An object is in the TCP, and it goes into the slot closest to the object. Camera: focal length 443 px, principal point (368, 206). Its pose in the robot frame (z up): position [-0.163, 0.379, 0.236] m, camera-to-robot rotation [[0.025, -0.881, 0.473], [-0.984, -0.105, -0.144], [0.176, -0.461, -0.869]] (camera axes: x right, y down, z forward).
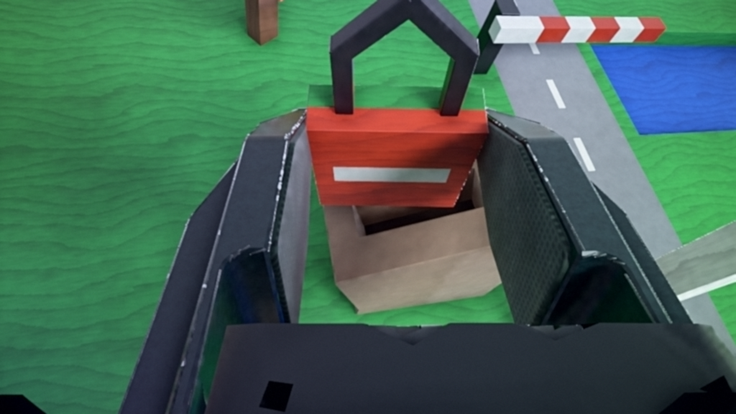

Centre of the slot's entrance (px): (417, 202)
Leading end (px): (386, 187)
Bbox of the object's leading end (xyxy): [320, 168, 453, 207]
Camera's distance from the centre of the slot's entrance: 13.6 cm
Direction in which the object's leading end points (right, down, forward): [-0.02, 0.40, 0.92]
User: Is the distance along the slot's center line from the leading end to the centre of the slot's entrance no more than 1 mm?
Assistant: No
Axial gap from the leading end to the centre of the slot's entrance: 0.95 cm
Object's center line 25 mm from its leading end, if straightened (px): (372, 139)
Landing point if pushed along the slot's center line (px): (390, 201)
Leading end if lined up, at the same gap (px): (414, 188)
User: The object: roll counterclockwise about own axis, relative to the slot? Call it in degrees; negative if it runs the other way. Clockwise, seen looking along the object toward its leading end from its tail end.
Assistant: -12
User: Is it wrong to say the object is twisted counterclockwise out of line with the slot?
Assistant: Yes
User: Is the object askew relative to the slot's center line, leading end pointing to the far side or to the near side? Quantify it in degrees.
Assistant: 3 deg to the far side
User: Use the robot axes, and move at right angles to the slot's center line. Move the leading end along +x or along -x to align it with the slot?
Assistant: -x
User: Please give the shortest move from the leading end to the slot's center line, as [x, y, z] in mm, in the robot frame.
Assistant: [-0.9, -7.6, 2.7]
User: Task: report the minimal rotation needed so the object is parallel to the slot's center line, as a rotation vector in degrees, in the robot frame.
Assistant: [-11, 1, -1]
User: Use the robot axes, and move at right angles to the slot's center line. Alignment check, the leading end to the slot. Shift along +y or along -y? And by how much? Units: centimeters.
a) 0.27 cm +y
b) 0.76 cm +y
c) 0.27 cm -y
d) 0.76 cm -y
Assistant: d
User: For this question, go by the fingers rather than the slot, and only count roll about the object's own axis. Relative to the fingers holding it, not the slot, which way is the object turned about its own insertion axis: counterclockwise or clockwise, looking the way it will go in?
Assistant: Clockwise
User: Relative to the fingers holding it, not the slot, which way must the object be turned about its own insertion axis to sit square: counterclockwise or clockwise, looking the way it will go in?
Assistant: Counterclockwise
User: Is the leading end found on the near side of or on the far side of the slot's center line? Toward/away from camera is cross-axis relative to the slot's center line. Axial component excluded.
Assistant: Far side
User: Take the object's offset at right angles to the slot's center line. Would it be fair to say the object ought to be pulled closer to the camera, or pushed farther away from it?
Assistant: pulled
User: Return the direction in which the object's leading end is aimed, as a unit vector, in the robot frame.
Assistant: [0.08, -0.16, -0.98]
